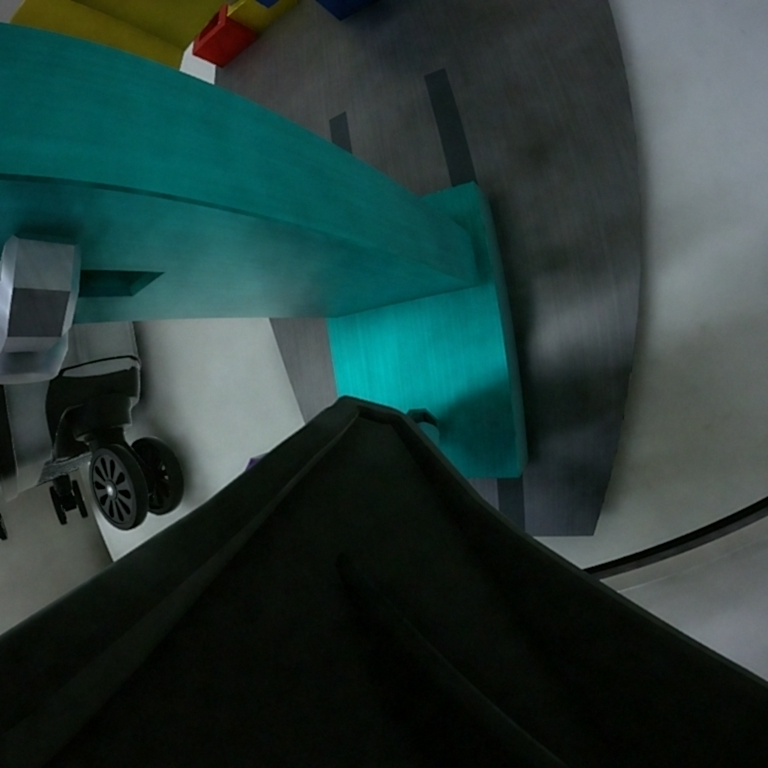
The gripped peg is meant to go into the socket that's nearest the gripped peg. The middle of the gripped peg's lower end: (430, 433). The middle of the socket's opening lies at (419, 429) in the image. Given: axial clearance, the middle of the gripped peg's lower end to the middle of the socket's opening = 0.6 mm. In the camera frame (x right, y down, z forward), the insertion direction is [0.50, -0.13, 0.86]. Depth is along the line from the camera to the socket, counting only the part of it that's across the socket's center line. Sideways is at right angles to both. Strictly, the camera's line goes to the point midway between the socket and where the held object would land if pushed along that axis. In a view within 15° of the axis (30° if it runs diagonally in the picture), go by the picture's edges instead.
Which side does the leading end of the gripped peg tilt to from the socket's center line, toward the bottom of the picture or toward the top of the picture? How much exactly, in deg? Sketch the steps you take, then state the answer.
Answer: Leading end at (430, 433)
10 mm back along its center line: (414, 443)
If it were straight, that would be at (414, 444)
The difference has a component of 0.5 px toward the top of the picture
At about 4.1 px/mm, that's 0.5 / 4.1 = 0.1 mm
Its tail end leans asin(0.1 / 10) = 1° that way, so its leading end points toward the bottom of the picture
Answer: down, 1°

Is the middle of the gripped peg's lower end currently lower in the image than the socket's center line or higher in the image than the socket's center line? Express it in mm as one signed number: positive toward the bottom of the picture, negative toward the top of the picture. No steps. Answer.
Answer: 2.4

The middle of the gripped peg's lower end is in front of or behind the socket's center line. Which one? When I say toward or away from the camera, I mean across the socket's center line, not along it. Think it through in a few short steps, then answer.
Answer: Leading end at (430, 433), socket at (419, 429)
Gap along the axis ≈ 0.6 mm
Pushed straight in, it lands at (431, 433)
Its miss has a component of 8.3 px toward the viewer
Scale that way ≈ 3.28 px/mm
Offset = 8.3 / 3.28 = 2.5 mm
Answer: in front

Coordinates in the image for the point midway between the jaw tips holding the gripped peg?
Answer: (290, 451)

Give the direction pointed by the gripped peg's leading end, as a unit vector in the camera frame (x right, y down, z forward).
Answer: [0.49, -0.11, 0.86]

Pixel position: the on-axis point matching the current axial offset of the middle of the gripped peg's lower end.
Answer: (418, 430)

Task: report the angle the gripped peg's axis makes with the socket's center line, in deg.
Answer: 1°
